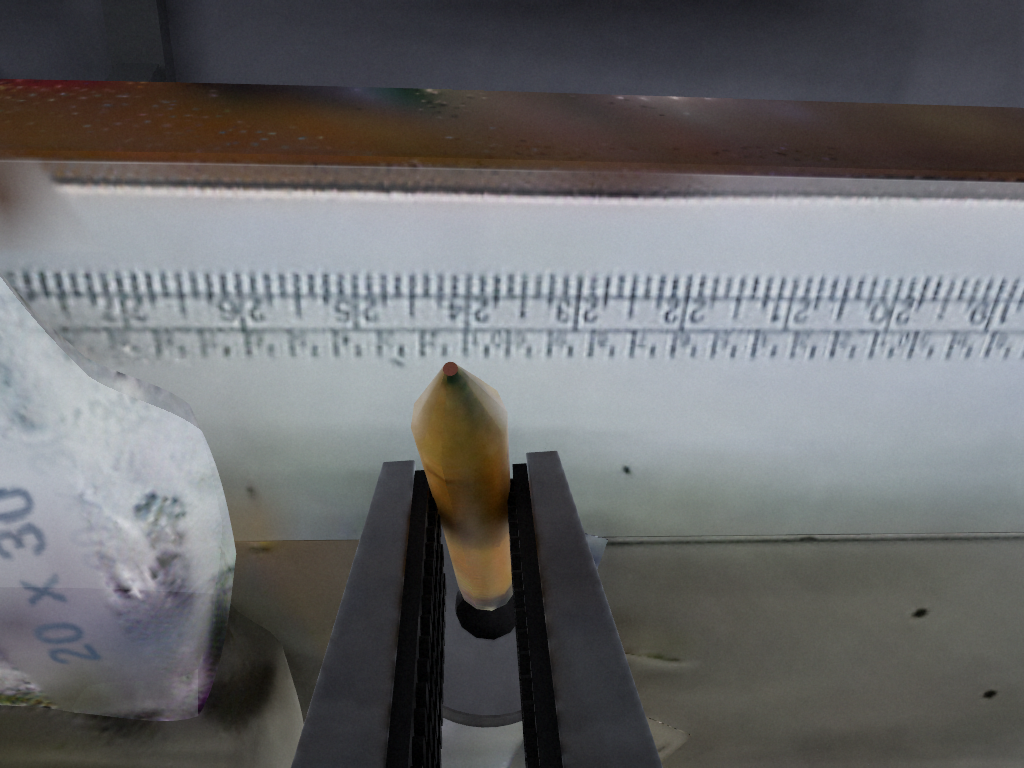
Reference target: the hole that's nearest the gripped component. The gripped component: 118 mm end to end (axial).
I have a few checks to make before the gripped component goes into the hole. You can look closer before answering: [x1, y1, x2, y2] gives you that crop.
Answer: [330, 470, 570, 710]
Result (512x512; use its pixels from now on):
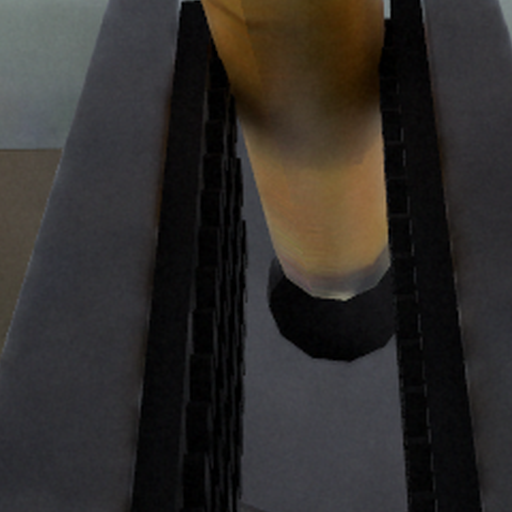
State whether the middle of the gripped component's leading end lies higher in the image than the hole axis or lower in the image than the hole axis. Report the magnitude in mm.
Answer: lower, 2.7 mm
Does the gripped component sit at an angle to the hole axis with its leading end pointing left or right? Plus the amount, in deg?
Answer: right, 3°
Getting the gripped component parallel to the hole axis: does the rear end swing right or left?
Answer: right
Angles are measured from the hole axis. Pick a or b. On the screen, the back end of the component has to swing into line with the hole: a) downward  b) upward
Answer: b
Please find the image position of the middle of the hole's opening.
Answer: [338, 288]
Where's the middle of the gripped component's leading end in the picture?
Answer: [336, 239]
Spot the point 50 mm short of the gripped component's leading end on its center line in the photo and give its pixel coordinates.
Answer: [315, 122]
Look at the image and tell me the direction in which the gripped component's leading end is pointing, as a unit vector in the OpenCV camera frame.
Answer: [0.01, 0.35, 0.94]
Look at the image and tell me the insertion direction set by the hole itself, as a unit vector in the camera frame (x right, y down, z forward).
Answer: [-0.05, 0.41, 0.91]
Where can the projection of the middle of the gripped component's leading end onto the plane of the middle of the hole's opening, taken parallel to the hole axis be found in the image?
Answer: [327, 313]
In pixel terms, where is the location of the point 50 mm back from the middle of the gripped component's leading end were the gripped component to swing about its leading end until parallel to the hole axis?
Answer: [354, 79]
